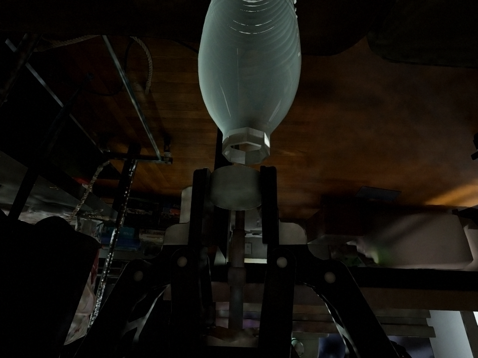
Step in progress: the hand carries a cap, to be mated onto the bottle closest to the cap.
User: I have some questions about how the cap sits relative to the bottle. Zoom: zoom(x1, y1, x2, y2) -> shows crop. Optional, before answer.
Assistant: zoom(190, 120, 300, 230)
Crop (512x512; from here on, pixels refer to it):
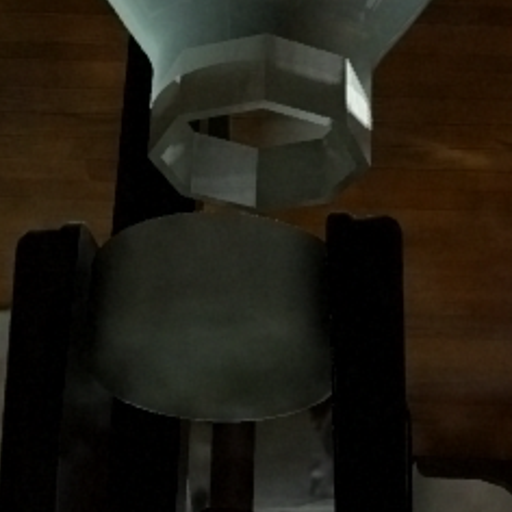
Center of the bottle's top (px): (259, 162)
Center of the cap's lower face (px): (220, 279)
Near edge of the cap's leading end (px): (220, 209)
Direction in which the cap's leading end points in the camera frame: [0.04, -0.87, 0.49]
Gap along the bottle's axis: 1.06 cm
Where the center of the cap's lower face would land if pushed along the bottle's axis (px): (223, 198)
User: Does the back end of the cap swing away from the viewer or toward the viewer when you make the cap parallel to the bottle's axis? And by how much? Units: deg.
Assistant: 5.0° away
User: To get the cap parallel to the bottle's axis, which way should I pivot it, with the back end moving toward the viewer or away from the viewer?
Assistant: Away
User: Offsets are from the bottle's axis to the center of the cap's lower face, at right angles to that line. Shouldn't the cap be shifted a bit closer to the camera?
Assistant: Yes
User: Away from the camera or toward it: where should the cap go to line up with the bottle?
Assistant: Toward it
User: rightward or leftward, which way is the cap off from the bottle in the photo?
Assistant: leftward
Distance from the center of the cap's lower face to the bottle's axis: 0.95 cm
